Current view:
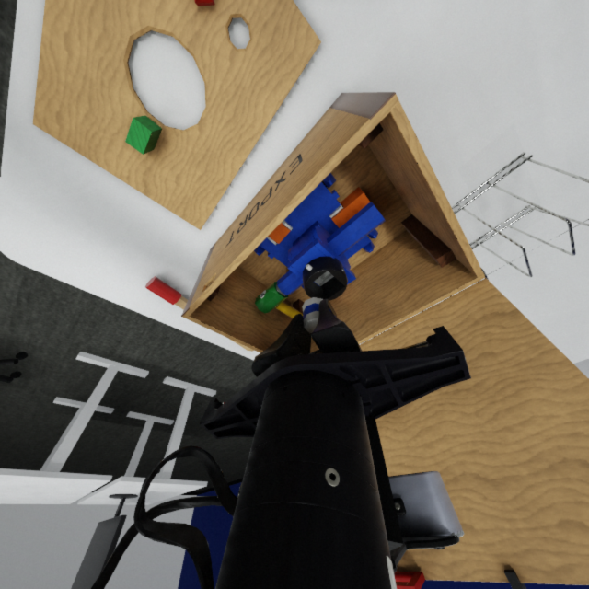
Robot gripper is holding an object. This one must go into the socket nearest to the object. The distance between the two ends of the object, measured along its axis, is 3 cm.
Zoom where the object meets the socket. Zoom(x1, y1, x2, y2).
zoom(260, 230, 380, 350)
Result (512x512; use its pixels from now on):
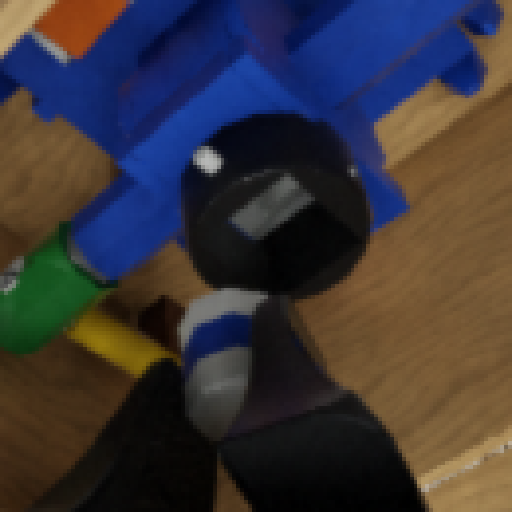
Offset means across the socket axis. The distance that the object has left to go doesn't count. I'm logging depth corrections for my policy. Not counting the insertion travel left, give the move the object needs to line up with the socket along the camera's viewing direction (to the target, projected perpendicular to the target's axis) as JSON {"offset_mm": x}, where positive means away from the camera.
{"offset_mm": -3.7}
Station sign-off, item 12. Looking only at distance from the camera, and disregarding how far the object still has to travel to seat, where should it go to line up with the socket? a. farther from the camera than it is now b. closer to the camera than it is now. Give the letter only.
b
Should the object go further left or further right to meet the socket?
right
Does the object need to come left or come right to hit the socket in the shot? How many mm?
Right, 15.9 mm
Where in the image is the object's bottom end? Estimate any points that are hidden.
x=229, y=317
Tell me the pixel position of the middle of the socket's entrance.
x=281, y=242
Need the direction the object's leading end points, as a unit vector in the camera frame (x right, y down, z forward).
[-0.03, -0.68, 0.74]
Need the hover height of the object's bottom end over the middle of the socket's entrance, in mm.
18.2
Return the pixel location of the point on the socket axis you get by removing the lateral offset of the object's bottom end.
x=294, y=293
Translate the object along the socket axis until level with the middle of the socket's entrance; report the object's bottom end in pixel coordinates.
x=220, y=266
